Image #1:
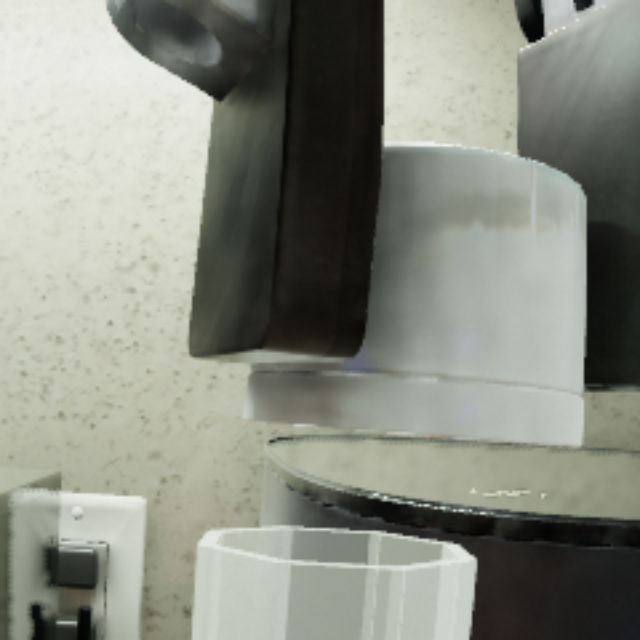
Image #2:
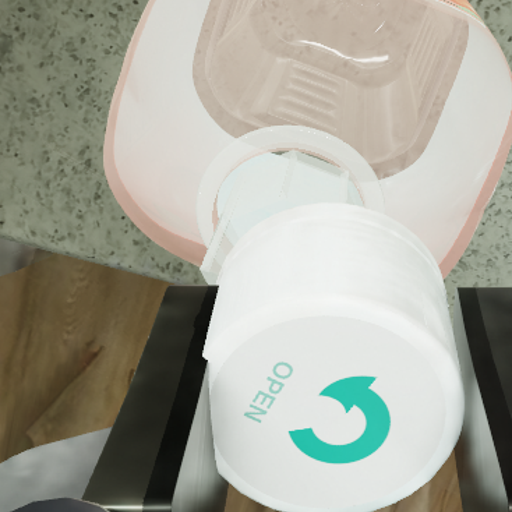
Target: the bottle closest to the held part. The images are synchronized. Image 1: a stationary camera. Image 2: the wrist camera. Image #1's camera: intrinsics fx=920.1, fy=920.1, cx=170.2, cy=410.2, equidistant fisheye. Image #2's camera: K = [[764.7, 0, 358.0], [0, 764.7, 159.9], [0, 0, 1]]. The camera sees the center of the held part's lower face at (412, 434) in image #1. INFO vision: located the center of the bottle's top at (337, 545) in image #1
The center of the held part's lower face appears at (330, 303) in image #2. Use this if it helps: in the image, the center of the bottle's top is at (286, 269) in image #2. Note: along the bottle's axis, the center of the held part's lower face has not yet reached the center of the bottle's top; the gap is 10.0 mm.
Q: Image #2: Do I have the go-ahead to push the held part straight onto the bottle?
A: Not yet. Shift the held part 6.9 mm to the left and 1.3 mm away from the viewer. Then slide it straight on.
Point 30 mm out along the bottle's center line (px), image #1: (353, 206)
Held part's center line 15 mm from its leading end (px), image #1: (423, 270)
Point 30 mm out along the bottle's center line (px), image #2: (259, 398)
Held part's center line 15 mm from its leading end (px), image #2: (327, 371)
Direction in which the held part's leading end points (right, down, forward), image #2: [-0.01, -0.35, 0.94]
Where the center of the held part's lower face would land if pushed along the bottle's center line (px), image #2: (333, 268)
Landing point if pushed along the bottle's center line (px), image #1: (405, 544)
